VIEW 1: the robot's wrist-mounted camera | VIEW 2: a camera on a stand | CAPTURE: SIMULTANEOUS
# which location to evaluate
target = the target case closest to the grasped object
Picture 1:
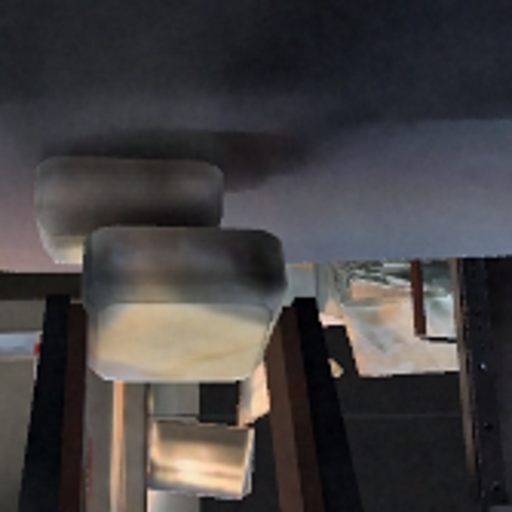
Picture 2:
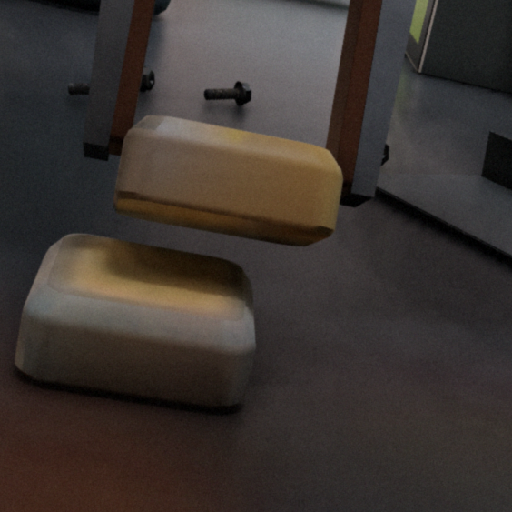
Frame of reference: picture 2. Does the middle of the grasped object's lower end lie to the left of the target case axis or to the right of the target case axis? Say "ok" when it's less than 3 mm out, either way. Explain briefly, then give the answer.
Leading end at (218,224), target case at (150,273)
Gap along the axis ≈ 6.8 mm
Pushed straight on, it lands at (210,264)
Its miss has a component of 56.6 px to the right
Scale that way ≈ 6.46 px/mm
Offset = 56.6 / 6.46 = 8.8 mm
Answer: right
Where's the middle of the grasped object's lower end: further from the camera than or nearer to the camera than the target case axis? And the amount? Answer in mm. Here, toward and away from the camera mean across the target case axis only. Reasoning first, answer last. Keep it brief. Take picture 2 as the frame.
Picture 2: leading end at (218,224), target case at (150,273)
Picture 1: leading end at (178,279), target case at (126,252)
Let g be the gap along the axis, d the offset away from picture 2's camera, and s the offset to the right in picture 2
s ≈ 8.8 mm
In picture 2 it looks 9.5 mm out along the axis: 0.94 g + 0.33 d - 0.01 s = 9.5
In picture 1 it looks 4.8 mm out along the axis: 0.98 g - 0.21 d + 0.02 s = 4.8
Solving: g = 6.8 mm, d = 9.7 mm
Answer: further, 9.7 mm
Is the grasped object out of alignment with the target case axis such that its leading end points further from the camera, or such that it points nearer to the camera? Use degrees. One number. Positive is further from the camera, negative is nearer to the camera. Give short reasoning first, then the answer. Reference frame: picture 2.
If it were straight, the grasped object would be seen about 73° from end-on
It's seen about 95° from end-on
Its back end leans 95 - 73 = 22° further from the camera, so its leading end points nearer to the camera
Answer: -22
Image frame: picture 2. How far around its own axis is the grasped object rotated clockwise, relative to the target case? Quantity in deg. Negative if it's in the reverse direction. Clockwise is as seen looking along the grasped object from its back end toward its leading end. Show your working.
Across its leading end, its midline runs from (112,205) to (320,242)
Matched to the target case, that would run from (112,205) to (321,242)
So it's rolled about 1° anticlockwise
Answer: -1
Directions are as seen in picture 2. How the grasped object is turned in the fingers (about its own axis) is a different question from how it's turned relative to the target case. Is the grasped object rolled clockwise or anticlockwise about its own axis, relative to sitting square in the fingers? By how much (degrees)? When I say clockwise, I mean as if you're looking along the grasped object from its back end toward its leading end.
0°
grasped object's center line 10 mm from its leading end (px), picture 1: (180,328)
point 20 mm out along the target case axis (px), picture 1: (124,357)
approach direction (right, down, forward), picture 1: [-0.01, -0.97, 0.25]
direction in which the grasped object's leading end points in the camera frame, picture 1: [-0.05, -0.80, 0.59]
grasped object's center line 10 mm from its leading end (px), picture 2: (228,163)
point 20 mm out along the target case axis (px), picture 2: (174,147)
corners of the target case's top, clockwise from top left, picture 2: (63,225), (246,259), (249,325), (38,289)
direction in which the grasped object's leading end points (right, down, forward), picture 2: [-0.16, 0.98, -0.08]
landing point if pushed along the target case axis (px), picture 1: (178,242)
